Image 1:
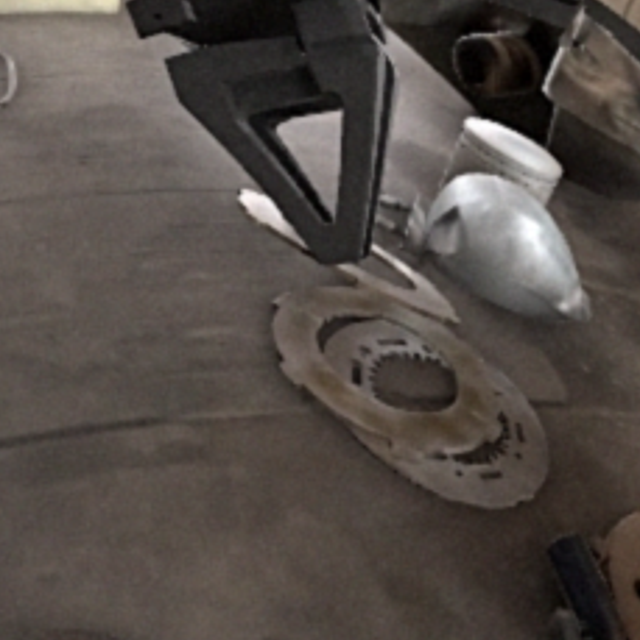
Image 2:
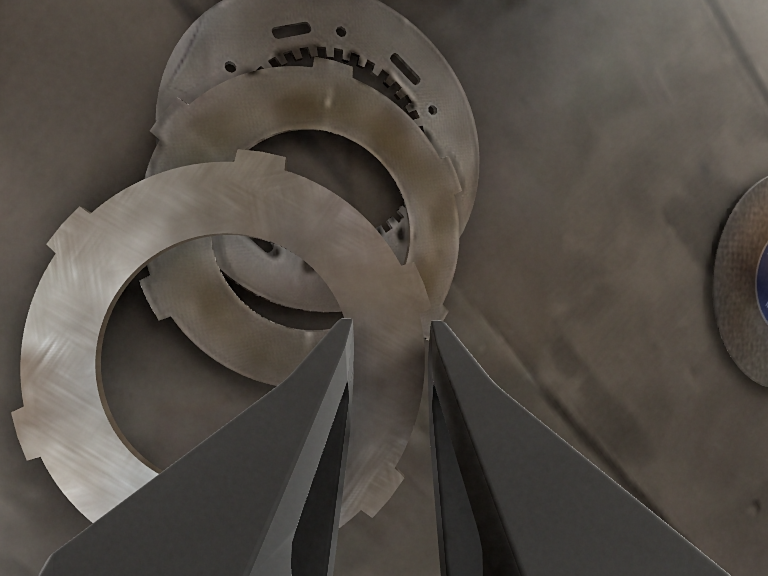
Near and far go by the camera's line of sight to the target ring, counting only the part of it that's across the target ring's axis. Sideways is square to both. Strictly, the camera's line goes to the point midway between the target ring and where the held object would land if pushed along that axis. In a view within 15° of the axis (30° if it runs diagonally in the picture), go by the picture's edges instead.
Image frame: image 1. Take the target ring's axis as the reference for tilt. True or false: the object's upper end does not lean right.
false
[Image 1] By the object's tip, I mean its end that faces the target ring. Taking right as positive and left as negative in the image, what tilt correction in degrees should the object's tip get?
7.4°
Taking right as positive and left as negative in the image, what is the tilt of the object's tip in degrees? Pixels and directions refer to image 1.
-7.4°
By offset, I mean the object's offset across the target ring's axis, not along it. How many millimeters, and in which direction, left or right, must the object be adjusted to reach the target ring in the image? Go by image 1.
31.0 mm, right
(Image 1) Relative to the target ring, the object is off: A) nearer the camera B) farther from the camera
B
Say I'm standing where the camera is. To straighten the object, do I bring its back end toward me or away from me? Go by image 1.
Toward
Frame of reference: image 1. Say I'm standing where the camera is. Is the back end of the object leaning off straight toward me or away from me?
Away
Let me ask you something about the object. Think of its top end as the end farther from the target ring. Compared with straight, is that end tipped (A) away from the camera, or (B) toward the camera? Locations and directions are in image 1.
A
